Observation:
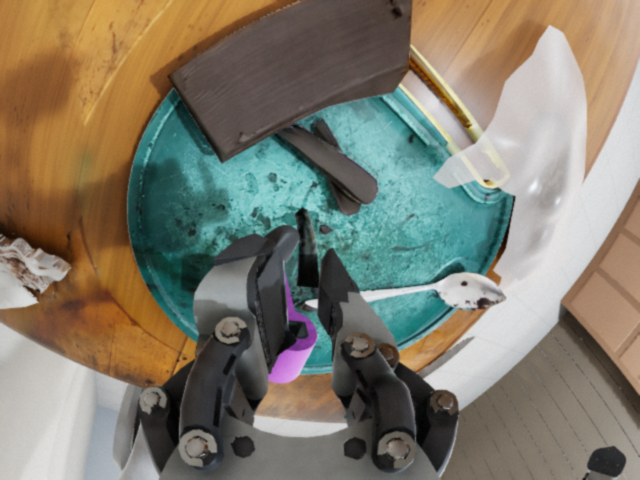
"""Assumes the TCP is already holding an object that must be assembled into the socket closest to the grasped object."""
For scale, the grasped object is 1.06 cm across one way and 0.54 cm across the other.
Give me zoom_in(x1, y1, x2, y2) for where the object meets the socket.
zoom_in(240, 210, 390, 360)
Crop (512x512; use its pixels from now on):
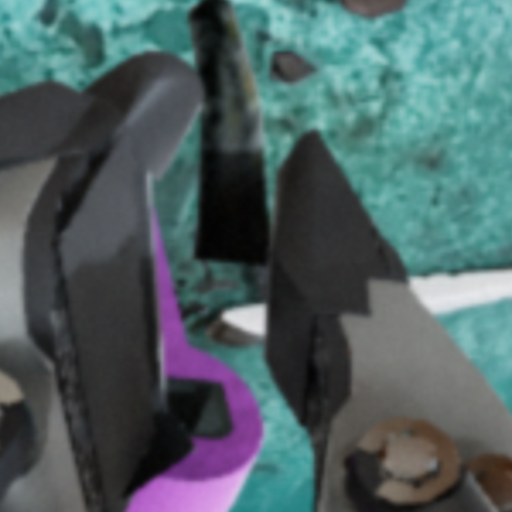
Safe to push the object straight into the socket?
No. Swing the object's rear end 18.3° to the right and 11.0° further from the camera, pivoting on its leading end. Twist it 16.5° anticlockwise, as seen from its rear end. Then slide it straight in.
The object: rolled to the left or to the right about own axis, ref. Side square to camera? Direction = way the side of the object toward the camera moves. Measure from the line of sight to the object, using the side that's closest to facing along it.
left
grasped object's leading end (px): [232, 255]
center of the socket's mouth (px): [171, 405]
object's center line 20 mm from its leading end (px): [224, 137]
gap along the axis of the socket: 30.4 mm
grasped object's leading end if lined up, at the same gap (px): [231, 257]
